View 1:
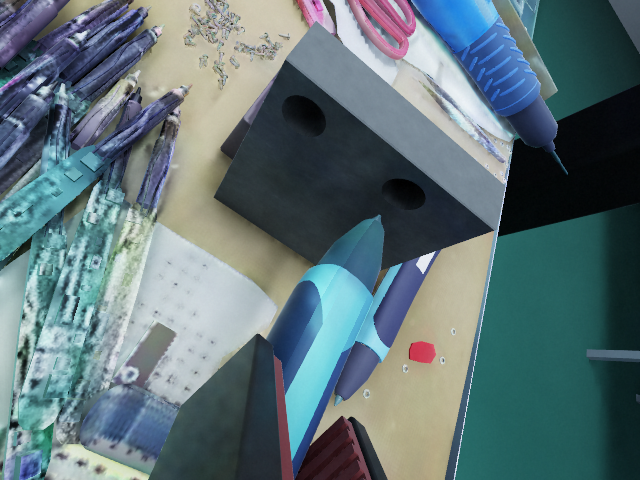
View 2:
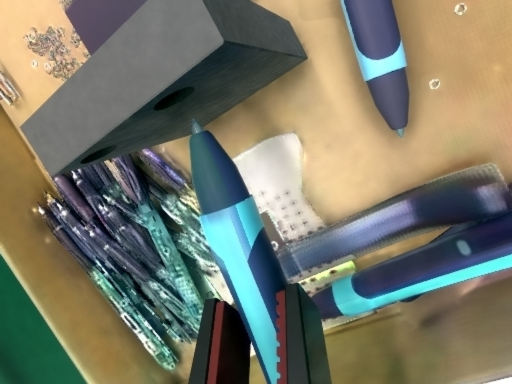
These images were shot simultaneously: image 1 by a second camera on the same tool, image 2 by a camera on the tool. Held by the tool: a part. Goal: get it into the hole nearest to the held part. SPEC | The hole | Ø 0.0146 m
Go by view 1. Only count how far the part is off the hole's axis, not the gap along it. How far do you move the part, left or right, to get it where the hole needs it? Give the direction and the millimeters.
4.5 mm right

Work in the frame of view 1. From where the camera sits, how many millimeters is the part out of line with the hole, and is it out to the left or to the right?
4.5 mm, to the left

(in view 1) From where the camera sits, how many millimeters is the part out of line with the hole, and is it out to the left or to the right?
4.5 mm, to the left

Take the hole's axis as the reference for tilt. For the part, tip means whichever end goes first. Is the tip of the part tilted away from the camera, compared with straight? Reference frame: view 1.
Yes

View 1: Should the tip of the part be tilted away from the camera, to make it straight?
No

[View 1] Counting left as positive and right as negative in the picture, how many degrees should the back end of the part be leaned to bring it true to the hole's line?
-6°

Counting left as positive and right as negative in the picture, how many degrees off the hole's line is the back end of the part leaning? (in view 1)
6°

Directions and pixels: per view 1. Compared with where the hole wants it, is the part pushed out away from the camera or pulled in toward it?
Pushed out

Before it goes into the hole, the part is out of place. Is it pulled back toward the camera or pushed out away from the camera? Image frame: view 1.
Pushed out

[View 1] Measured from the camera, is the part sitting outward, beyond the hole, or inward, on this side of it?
Outward
